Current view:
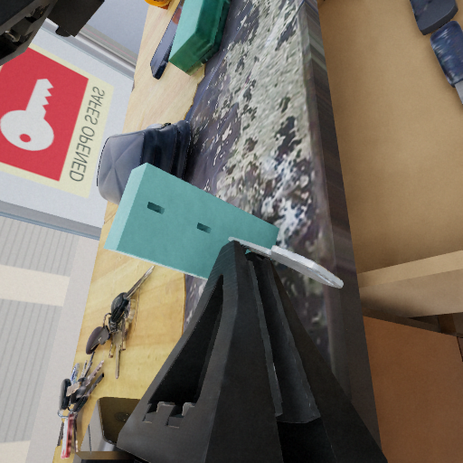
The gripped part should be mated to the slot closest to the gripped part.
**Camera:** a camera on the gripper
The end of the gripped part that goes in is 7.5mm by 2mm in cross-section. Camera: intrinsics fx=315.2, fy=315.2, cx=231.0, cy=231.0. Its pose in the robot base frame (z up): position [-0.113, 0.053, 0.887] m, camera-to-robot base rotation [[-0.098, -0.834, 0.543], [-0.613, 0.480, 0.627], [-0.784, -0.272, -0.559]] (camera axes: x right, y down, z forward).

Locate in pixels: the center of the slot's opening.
(204, 228)

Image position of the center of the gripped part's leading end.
(230, 239)

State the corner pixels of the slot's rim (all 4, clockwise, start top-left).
(198, 222), (211, 228), (209, 233), (196, 228)

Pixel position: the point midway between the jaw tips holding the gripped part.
(244, 252)

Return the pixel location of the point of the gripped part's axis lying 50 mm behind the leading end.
(303, 266)

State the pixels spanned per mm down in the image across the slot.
1.9

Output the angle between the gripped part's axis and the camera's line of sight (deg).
31°

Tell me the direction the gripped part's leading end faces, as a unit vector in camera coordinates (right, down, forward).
[-0.48, -0.15, 0.86]

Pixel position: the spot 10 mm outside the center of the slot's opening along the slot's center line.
(214, 227)

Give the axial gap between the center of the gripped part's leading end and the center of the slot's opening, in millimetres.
24.4 mm

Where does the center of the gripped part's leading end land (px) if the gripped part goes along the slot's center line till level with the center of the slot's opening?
(203, 238)

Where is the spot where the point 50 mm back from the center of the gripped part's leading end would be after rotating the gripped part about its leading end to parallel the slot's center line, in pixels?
(316, 241)

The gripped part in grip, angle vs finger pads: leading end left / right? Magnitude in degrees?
left, 5°

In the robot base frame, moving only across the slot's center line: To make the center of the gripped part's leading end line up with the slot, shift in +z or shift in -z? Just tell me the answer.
+z

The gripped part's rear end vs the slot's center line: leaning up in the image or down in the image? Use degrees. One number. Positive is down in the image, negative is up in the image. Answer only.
+9

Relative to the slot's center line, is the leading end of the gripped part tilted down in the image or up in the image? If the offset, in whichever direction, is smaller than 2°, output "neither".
up

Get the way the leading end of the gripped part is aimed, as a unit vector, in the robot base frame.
[0.64, 0.76, -0.06]

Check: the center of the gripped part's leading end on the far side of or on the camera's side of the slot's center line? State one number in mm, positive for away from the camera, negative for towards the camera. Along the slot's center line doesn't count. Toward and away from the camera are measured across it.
-0.5

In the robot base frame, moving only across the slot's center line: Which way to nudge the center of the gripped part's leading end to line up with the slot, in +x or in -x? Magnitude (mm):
+x, 4.9 mm

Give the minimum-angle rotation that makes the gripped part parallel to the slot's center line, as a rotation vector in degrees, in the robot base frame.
[3, -2, 11]

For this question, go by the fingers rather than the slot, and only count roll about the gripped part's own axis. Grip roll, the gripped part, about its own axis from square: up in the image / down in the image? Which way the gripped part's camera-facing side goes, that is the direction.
up

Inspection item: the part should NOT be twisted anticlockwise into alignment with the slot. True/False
False

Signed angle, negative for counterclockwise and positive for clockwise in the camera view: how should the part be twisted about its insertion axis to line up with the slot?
-9°

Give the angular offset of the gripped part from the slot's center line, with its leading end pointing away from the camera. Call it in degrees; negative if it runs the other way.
+6

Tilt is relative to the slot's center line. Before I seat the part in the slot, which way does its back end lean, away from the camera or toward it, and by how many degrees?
Toward the camera, by 6 degrees.

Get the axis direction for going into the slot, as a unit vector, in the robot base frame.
[0.49, 0.87, 0.00]
